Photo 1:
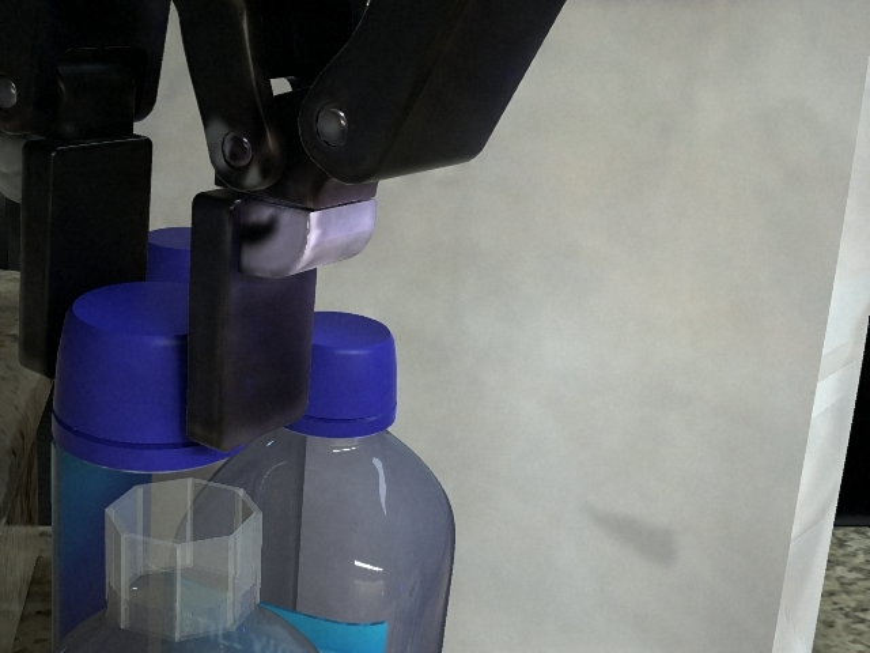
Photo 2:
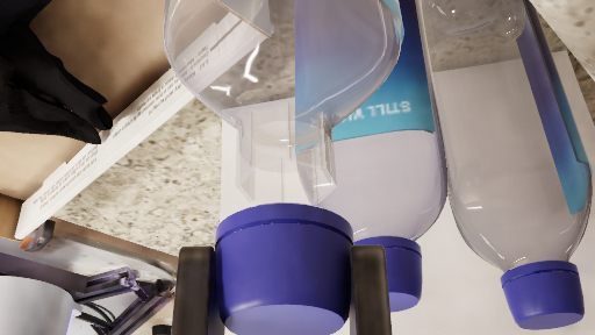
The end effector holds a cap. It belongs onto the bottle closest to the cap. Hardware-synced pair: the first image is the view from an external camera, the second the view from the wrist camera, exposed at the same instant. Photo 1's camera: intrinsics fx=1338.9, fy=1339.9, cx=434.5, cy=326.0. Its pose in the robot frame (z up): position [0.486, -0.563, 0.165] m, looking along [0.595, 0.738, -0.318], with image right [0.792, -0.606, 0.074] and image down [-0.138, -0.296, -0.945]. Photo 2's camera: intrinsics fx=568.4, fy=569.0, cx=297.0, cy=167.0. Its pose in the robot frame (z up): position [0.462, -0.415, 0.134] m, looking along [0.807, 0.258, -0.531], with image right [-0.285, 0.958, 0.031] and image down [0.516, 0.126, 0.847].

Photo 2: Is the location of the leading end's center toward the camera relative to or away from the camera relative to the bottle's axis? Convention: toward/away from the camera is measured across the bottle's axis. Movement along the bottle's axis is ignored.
toward
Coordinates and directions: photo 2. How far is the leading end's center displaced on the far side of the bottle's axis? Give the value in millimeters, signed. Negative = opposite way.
-7.6
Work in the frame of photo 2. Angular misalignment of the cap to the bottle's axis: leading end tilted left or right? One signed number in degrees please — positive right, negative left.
1
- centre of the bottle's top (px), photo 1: x=184, y=510
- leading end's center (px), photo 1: x=154, y=433
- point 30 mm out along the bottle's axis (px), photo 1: x=187, y=344
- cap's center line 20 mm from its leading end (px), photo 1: x=155, y=316
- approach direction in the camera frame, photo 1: [-0.07, 0.95, 0.32]
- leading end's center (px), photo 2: x=284, y=232
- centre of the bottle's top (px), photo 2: x=286, y=186
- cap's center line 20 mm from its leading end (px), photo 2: x=284, y=318
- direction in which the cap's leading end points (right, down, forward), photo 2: [-0.01, -0.84, 0.54]
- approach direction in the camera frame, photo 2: [-0.03, -0.85, 0.53]
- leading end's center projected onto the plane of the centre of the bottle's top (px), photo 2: x=283, y=171
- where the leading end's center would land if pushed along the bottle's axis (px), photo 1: x=153, y=527
